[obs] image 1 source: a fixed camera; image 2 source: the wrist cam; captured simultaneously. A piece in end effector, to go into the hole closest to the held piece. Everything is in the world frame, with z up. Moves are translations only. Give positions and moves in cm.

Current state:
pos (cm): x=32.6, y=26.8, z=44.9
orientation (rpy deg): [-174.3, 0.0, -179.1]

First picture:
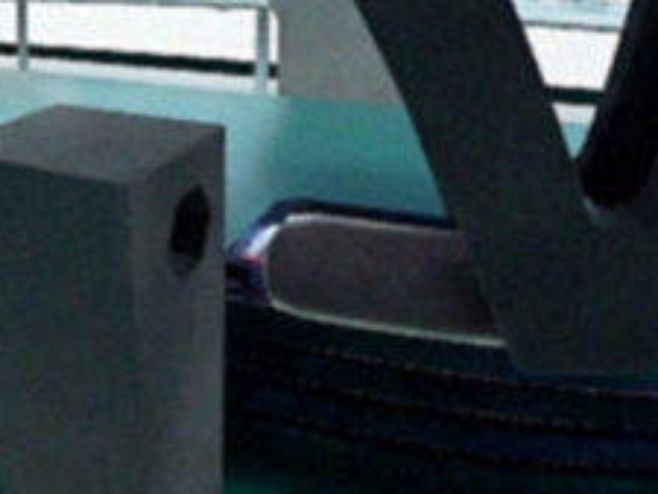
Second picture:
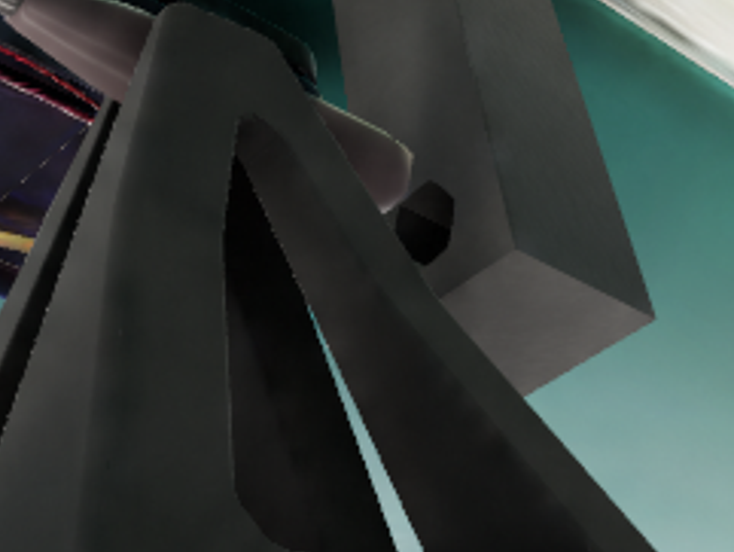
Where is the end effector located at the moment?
x=32.6, y=26.8, z=44.9

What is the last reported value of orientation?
[-174.3, 0.0, -179.1]
